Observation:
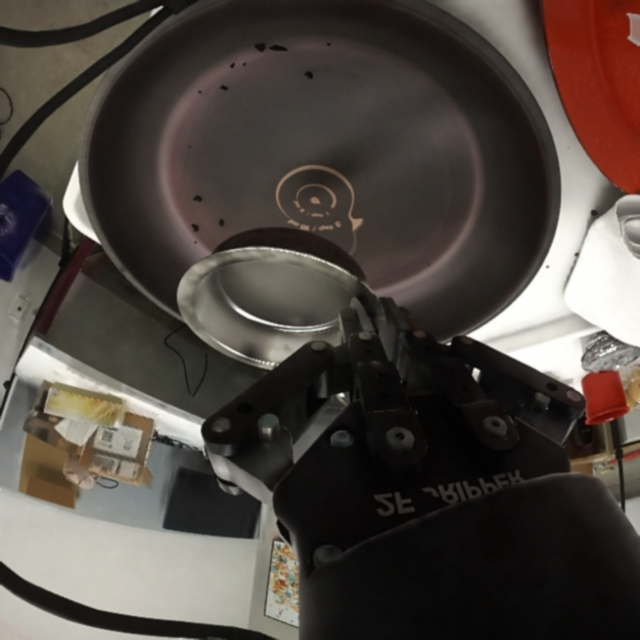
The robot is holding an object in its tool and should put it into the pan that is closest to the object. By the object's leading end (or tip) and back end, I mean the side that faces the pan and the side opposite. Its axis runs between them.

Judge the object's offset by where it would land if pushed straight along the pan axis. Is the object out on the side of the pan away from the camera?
No

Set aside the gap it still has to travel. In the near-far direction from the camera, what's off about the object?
It's too near the camera.

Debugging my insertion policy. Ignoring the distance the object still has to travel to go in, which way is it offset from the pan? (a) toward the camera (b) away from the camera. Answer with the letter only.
a

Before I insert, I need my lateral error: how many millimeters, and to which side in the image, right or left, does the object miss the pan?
6.9 mm, left

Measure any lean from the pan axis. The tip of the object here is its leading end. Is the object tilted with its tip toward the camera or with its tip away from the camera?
It's tilted 3.1° with its tip away from the camera.

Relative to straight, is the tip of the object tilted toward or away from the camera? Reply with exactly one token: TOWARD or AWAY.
AWAY

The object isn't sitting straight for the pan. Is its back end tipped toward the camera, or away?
Toward
